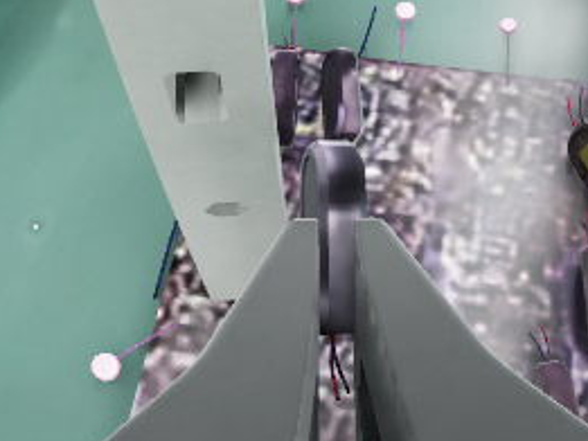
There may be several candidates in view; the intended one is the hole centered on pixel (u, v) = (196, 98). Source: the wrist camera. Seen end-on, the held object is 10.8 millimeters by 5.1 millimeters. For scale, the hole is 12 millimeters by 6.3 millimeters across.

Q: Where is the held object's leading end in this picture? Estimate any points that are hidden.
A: (331, 141)
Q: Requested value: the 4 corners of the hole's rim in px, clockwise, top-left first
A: (161, 73), (218, 70), (229, 121), (176, 124)
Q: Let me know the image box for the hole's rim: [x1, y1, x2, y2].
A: [161, 70, 229, 124]
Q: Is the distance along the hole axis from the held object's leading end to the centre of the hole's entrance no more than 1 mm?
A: No
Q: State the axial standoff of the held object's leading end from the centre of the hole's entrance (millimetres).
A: 6.8 mm
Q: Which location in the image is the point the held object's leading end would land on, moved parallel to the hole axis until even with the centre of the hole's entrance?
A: (325, 88)
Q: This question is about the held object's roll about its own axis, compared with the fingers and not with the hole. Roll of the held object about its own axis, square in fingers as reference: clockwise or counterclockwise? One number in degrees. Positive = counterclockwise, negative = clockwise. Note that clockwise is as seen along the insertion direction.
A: -14
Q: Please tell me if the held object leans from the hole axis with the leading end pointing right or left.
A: Right
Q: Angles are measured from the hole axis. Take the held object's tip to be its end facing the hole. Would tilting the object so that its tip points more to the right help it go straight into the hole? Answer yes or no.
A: no
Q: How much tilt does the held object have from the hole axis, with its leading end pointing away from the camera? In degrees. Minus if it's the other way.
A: -24
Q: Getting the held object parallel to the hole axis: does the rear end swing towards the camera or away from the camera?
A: Towards
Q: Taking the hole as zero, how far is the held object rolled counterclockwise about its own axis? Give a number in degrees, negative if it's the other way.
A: -13
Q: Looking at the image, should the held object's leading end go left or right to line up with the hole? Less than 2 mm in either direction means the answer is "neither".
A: Left
